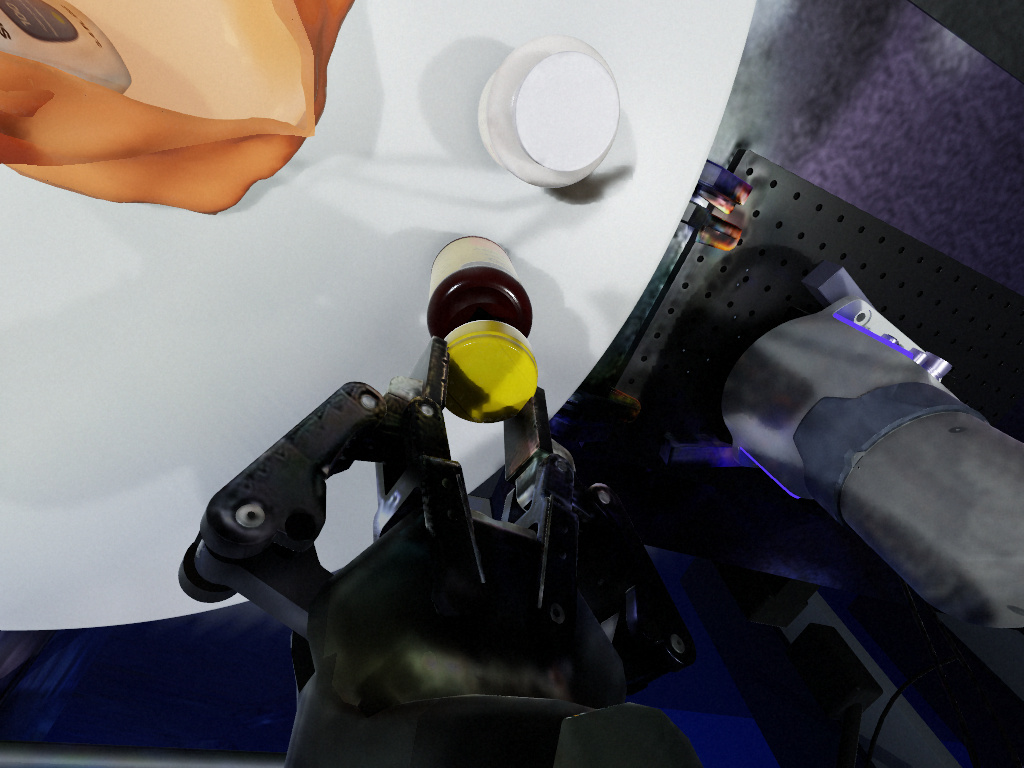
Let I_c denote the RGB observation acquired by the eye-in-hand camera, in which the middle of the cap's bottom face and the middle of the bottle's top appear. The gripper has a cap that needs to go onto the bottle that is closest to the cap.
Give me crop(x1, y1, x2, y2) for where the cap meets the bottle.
crop(400, 260, 580, 440)
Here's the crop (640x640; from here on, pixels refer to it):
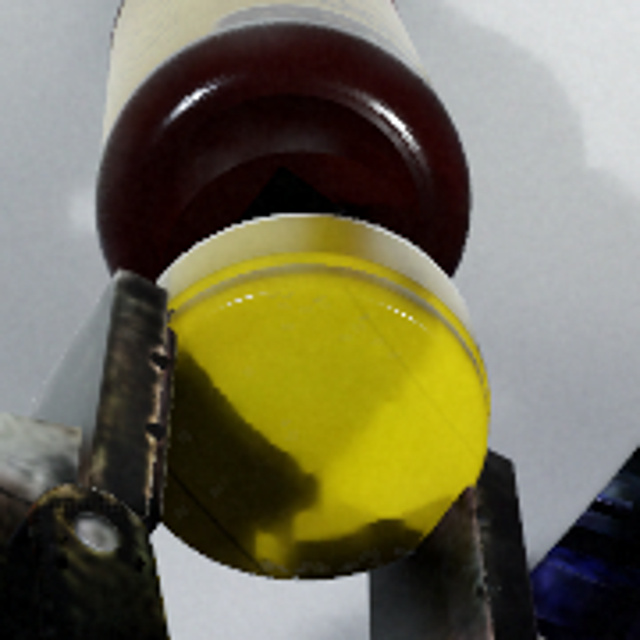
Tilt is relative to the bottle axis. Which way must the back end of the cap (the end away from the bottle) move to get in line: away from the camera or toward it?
Toward it
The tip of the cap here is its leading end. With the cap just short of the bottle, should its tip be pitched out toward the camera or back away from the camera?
Back away from the camera
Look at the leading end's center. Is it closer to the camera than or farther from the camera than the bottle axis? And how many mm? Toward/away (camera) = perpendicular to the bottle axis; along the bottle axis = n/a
5 mm farther
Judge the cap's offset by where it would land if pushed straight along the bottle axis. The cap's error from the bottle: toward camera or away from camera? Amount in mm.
Away from camera, 5 mm.
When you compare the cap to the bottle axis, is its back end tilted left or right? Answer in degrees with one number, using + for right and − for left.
-4
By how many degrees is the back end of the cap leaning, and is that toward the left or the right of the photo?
4°, toward the left.
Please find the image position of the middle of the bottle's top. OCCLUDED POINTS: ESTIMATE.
(298, 282)
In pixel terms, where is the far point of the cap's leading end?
(330, 507)
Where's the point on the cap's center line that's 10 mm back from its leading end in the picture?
(306, 417)
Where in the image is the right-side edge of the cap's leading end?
(477, 346)
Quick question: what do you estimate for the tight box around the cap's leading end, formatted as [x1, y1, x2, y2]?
[130, 213, 478, 509]
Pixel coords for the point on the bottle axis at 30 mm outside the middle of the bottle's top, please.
(317, 389)
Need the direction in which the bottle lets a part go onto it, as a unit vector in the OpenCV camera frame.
[-0.12, -0.45, 0.88]
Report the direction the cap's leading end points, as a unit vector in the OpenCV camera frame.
[-0.06, -0.56, 0.83]
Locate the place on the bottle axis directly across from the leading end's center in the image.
(305, 325)
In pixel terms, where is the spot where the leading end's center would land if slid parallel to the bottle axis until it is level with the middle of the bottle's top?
(297, 325)
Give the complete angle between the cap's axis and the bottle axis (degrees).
8
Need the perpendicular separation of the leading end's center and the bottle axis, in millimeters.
5
